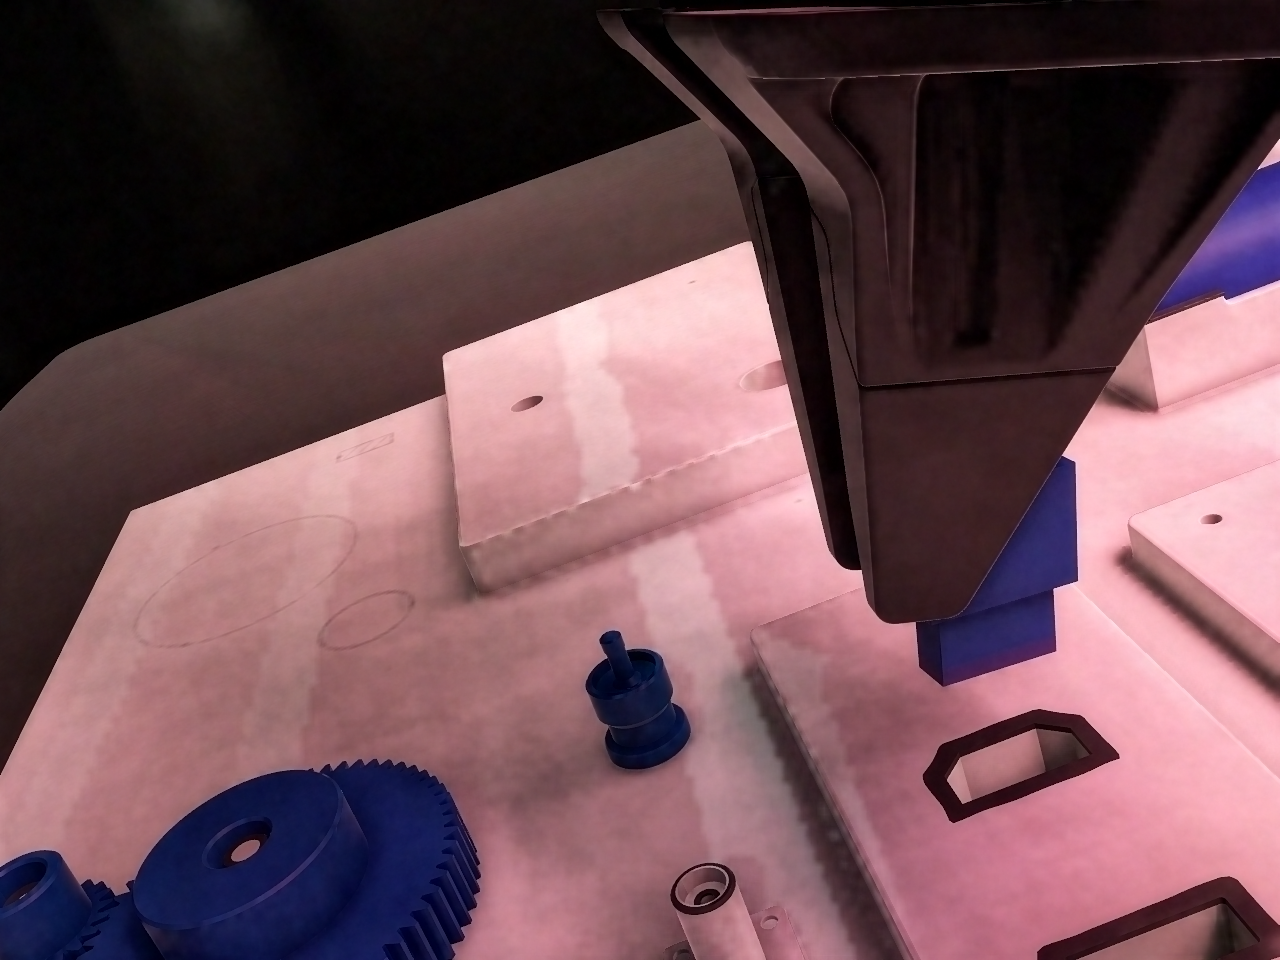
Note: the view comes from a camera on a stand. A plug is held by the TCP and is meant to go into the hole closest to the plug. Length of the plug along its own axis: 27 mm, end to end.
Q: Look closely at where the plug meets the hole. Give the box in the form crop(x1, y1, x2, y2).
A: crop(850, 560, 1200, 910)
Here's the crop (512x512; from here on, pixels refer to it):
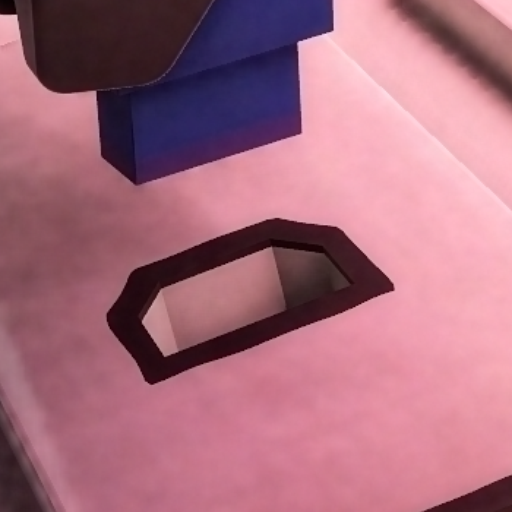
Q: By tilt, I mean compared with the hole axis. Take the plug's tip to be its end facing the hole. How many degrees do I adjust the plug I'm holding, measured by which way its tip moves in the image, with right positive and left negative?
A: 10°
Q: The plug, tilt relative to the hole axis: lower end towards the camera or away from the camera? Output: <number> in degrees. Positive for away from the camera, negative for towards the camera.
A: -5
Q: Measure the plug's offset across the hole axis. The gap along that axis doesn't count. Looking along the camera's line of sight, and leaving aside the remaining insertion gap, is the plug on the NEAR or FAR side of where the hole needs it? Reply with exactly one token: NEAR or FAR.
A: FAR
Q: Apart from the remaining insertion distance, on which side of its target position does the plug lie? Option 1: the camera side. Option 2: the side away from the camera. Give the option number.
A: 2
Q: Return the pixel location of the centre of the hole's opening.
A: (236, 289)
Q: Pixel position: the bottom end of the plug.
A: (195, 140)
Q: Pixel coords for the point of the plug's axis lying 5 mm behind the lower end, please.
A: (192, 90)
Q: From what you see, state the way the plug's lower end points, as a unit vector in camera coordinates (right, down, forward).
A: [0.14, 0.93, 0.35]
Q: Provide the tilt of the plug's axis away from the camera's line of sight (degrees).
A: 60
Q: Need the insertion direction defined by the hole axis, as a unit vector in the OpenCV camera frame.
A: [0.31, 0.86, 0.40]
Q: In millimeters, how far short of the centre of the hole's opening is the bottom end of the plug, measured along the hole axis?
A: 16.0 mm
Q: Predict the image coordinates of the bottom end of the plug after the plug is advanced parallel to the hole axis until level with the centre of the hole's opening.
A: (230, 279)
